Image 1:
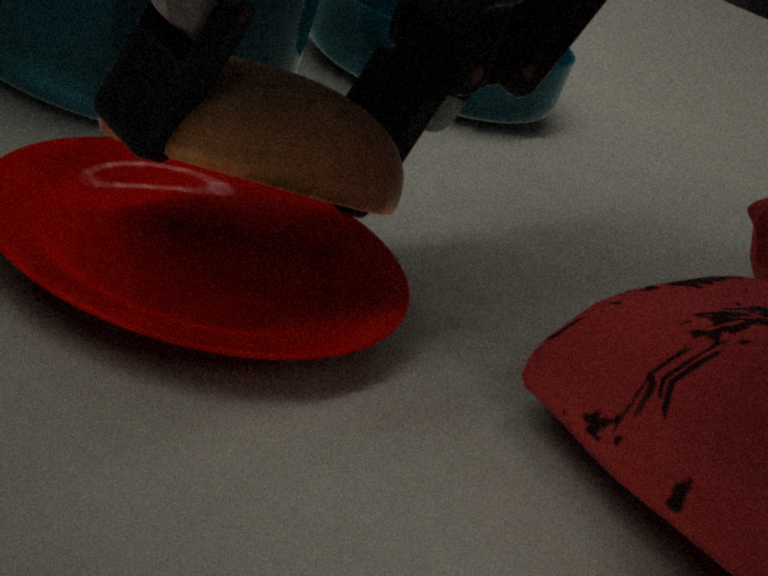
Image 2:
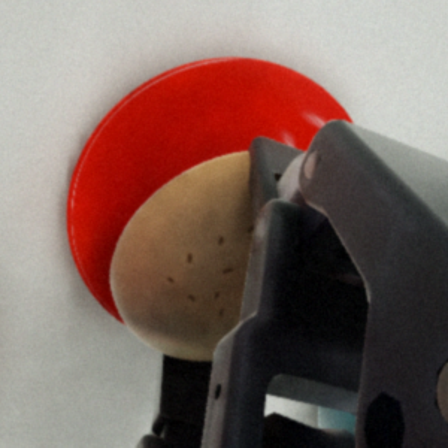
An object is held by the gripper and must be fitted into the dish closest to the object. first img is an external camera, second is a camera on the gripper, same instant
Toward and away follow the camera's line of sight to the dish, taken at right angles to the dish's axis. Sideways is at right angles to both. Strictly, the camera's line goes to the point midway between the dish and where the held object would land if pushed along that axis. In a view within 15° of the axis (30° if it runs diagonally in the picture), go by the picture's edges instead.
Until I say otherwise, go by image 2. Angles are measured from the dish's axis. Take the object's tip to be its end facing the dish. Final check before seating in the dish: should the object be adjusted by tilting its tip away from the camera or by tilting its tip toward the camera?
It should be adjusted by tilting its tip 20° away from the camera.

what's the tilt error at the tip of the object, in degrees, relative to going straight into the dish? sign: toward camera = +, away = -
+20°
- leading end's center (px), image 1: [245, 176]
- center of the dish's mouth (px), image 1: [211, 235]
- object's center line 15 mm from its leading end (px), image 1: [264, 112]
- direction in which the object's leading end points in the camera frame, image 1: [-0.30, 0.95, 0.10]
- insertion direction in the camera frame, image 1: [-0.30, 0.85, 0.42]
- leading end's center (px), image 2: [226, 245]
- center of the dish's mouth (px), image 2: [225, 218]
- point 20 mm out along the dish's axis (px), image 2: [242, 244]
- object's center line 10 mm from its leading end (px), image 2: [239, 269]
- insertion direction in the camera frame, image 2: [-0.26, -0.31, 0.92]
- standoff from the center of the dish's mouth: 16.4 mm
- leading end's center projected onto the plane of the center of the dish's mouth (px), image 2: [214, 223]
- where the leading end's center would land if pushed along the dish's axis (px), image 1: [227, 240]
